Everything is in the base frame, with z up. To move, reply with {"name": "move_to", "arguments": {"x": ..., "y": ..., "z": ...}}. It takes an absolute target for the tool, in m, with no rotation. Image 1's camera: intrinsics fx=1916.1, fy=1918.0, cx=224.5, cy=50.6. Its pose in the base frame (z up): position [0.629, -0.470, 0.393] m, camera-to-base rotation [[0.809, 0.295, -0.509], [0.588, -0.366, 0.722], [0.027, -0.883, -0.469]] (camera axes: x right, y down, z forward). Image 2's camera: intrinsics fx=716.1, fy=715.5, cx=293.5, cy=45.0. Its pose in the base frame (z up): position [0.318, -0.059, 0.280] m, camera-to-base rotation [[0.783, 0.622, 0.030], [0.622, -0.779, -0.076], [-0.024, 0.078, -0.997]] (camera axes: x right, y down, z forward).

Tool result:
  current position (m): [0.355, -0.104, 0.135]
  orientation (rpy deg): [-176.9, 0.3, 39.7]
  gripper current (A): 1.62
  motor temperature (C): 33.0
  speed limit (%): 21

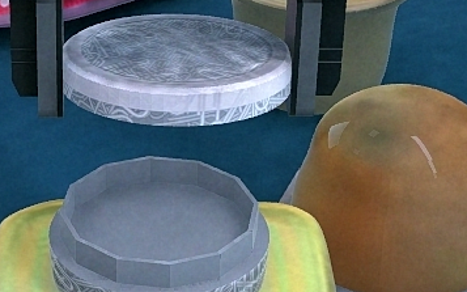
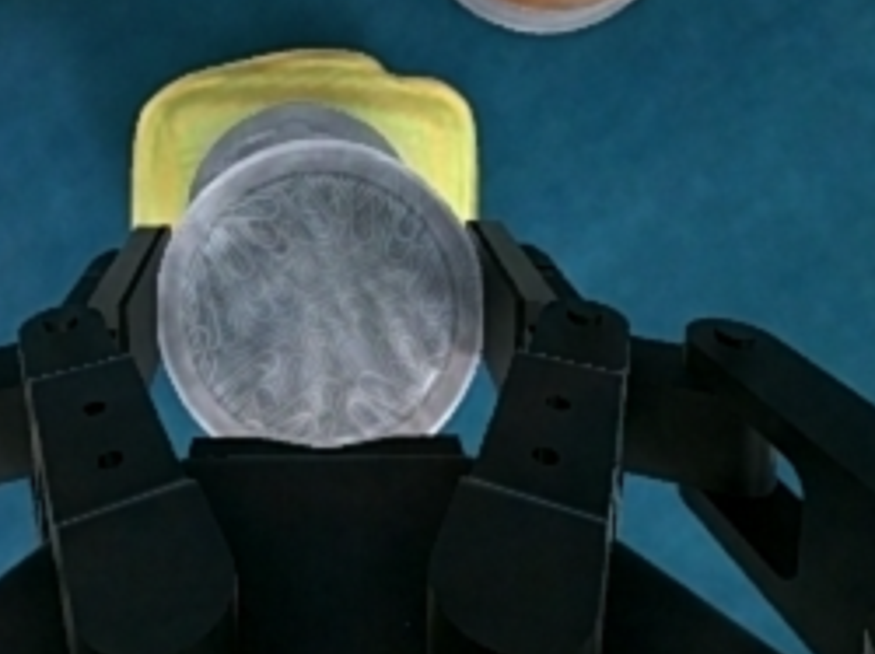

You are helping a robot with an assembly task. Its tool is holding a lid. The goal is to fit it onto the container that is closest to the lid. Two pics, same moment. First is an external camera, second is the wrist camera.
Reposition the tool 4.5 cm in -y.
{"name": "move_to", "arguments": {"x": 0.355, "y": -0.149, "z": 0.135}}
